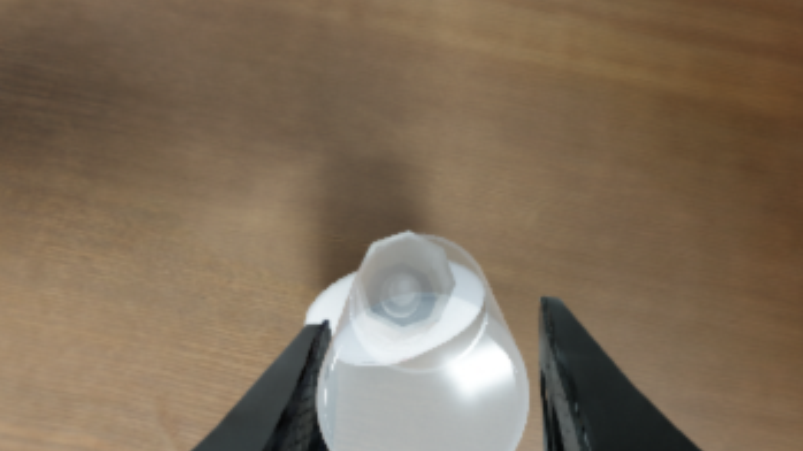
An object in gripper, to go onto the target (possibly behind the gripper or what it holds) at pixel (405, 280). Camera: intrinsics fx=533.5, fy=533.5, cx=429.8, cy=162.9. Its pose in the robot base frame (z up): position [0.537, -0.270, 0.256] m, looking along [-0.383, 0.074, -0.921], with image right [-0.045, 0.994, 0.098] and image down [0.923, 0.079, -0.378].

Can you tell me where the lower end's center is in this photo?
(420, 304)
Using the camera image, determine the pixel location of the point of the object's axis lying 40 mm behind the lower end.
(422, 382)
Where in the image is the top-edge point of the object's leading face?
(420, 233)
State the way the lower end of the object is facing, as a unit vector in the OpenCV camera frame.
[-0.03, -0.03, 1.00]
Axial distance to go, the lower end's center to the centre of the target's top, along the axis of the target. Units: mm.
Unclear when looking along the axis: about 6 to 21 mm. A look from the side would settle it.
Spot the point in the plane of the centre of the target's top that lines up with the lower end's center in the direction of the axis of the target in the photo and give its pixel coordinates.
(415, 312)
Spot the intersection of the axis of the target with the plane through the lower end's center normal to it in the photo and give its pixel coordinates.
(409, 268)
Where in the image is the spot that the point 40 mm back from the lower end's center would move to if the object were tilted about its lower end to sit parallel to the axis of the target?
(440, 269)
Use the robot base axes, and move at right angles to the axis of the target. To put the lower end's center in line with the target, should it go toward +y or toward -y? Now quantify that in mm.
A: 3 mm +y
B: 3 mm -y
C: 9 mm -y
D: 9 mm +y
B
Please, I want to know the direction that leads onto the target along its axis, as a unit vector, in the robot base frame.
[0.00, 0.00, -1.00]
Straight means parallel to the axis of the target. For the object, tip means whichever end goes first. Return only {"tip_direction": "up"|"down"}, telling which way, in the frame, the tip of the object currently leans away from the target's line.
{"tip_direction": "up"}
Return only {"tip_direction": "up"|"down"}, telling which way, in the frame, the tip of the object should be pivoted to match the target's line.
{"tip_direction": "down"}
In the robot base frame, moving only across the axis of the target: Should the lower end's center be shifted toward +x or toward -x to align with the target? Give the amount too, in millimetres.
-x, 8 mm
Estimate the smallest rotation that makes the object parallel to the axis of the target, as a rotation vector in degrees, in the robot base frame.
[-3, -24, 0]
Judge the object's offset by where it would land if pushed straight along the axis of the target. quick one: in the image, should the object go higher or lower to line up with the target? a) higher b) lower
a
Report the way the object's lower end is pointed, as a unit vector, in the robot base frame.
[-0.41, 0.04, -0.91]
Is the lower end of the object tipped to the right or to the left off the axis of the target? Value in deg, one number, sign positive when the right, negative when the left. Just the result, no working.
4
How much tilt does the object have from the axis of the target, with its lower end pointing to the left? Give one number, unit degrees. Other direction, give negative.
-4
